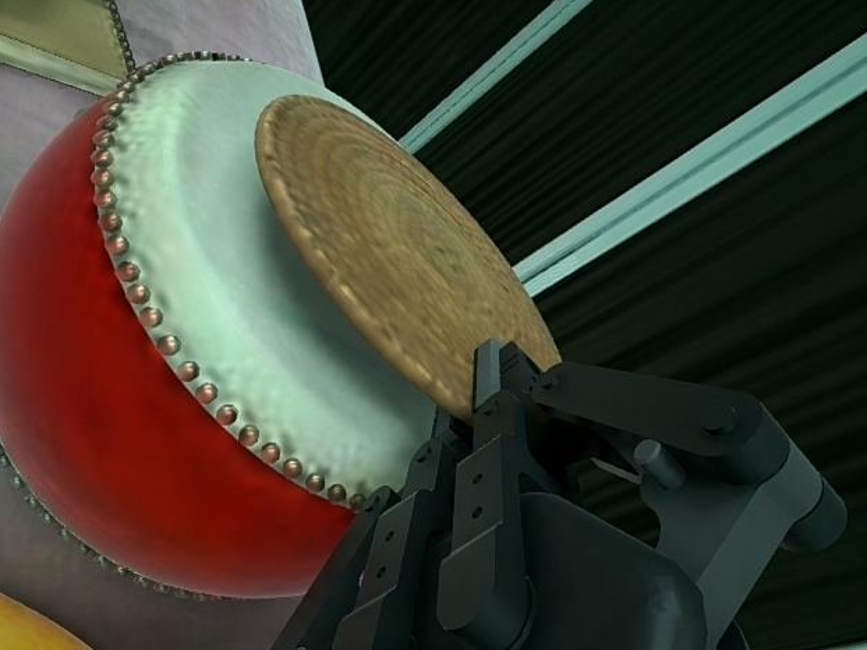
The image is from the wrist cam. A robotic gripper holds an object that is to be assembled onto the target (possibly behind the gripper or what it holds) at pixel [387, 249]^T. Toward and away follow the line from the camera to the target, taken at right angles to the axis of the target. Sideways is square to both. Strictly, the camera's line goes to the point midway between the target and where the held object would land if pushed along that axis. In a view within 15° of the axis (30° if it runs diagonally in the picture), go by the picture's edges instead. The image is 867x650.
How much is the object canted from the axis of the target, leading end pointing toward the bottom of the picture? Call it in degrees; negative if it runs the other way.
3.9
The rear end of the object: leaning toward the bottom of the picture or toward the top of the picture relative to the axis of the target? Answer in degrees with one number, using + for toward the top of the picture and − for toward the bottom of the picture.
3.9
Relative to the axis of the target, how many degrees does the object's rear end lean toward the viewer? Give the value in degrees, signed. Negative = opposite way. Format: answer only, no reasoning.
-6.8
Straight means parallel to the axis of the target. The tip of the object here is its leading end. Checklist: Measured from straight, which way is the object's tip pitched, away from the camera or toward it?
The tip is pitched 6.8° toward the camera.
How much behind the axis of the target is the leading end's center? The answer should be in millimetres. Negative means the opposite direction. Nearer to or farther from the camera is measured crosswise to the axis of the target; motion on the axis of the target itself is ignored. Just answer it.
-20.3
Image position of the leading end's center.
(430, 262)
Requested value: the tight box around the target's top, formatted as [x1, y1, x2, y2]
[166, 59, 525, 467]
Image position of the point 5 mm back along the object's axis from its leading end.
(439, 253)
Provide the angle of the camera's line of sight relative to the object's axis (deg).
70.9°
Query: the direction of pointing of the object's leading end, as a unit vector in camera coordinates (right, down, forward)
[-0.73, 0.58, 0.37]
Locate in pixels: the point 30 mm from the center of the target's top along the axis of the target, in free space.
(439, 207)
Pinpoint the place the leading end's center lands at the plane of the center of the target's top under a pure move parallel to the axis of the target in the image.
(389, 292)
